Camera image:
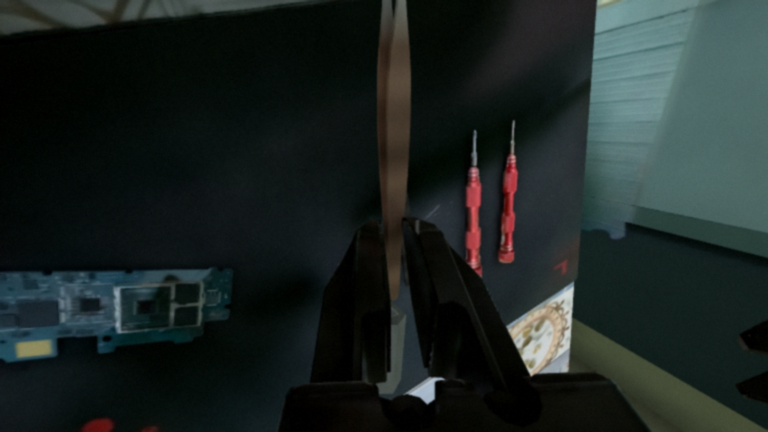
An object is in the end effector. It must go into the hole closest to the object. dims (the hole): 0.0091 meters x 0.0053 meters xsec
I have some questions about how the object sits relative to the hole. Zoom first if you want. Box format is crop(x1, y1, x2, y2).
crop(330, 230, 460, 360)
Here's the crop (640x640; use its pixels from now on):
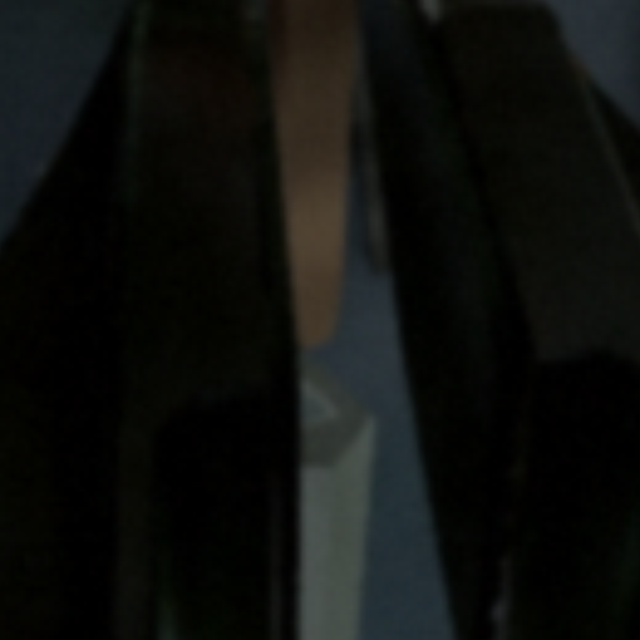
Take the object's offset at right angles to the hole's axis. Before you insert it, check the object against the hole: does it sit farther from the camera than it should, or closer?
Closer
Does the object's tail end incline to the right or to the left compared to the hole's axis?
Left
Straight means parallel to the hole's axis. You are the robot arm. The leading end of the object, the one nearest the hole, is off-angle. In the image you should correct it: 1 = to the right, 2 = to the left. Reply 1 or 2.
2
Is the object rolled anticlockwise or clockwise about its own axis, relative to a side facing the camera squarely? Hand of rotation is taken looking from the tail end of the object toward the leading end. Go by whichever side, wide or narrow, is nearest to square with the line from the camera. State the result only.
Anticlockwise
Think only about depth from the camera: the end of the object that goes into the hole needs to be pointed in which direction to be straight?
Toward the camera
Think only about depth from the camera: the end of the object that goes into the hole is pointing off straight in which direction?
Away from the camera
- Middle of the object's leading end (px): (311, 336)
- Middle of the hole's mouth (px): (279, 412)
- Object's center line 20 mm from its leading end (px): (311, 168)
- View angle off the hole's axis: 54 degrees
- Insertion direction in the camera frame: [-0.05, 0.96, 0.27]
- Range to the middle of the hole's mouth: 14.0 cm
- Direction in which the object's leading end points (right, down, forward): [0.02, 0.89, 0.46]
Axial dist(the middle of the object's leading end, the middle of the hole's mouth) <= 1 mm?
No
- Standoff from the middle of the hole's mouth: 10.7 mm
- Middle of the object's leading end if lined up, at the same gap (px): (285, 318)
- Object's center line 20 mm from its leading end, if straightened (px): (324, 145)
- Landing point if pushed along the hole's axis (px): (305, 431)
